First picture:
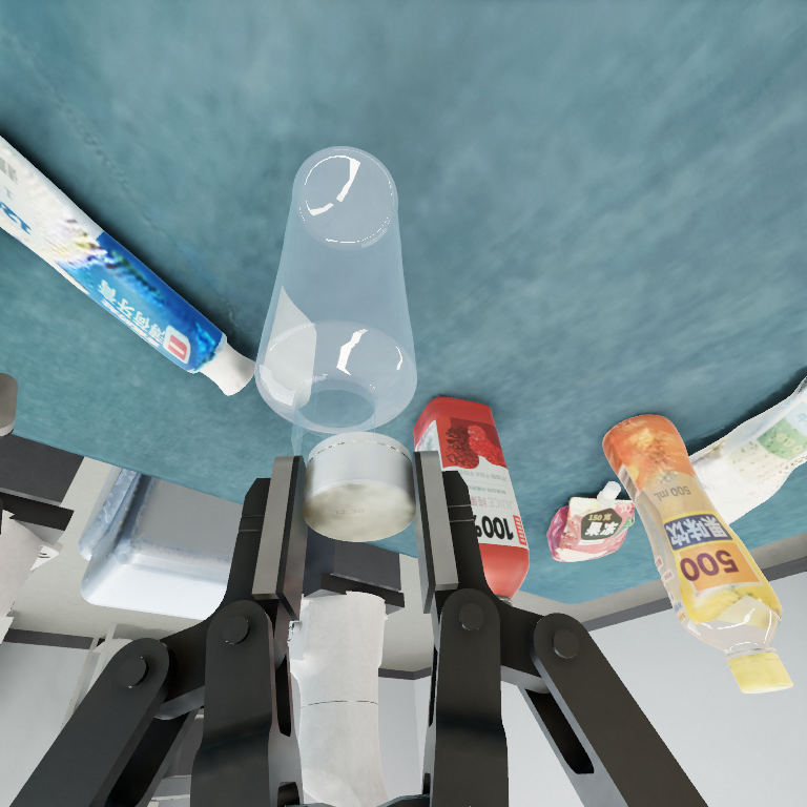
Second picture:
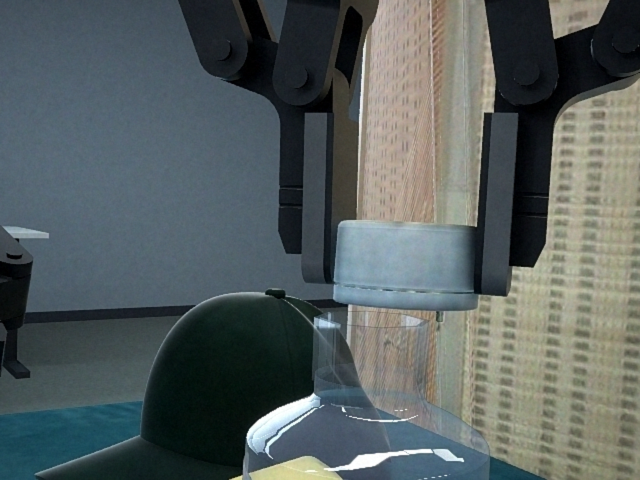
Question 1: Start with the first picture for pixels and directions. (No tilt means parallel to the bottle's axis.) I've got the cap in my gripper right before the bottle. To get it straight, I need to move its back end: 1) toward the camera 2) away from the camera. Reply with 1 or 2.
2
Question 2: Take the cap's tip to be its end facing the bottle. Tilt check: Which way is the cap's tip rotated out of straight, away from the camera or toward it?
The tip is rotated 3° away from the camera.
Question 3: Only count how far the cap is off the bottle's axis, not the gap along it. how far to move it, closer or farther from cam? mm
closer, 2.0 mm
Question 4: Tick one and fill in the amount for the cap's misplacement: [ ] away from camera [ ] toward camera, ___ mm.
Away from camera, 2.0 mm
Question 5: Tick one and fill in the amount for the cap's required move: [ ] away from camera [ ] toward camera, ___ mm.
Toward camera, 2.0 mm
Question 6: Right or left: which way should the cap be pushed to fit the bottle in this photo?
It should be pushed to the left.
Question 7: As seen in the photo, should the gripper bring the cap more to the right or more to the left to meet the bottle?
It should bring it more to the left.
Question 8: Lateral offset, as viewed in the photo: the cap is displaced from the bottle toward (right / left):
Right
